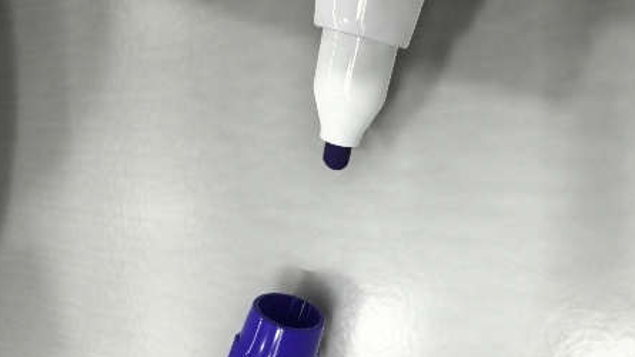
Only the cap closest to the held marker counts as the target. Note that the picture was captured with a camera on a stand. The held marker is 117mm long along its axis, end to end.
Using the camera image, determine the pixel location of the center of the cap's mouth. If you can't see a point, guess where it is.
(289, 310)
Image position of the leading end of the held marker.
(334, 168)
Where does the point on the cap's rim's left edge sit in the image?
(258, 301)
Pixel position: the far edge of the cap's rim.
(294, 297)
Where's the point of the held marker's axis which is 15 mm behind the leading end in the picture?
(352, 81)
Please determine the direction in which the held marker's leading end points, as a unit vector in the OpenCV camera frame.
[-0.23, 0.89, 0.41]
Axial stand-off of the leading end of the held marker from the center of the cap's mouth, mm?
30 mm
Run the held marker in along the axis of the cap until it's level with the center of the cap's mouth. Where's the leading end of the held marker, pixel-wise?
(286, 313)
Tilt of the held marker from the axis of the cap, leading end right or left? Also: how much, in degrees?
6.1° right
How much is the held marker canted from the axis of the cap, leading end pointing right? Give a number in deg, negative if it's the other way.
6.1
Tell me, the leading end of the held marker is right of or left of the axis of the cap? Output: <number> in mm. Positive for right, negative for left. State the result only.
0
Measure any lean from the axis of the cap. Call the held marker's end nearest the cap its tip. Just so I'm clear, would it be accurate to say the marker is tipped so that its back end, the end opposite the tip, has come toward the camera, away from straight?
Yes
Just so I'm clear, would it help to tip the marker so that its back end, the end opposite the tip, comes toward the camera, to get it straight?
No
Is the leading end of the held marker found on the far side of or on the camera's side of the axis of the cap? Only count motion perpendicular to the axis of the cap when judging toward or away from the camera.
camera's side
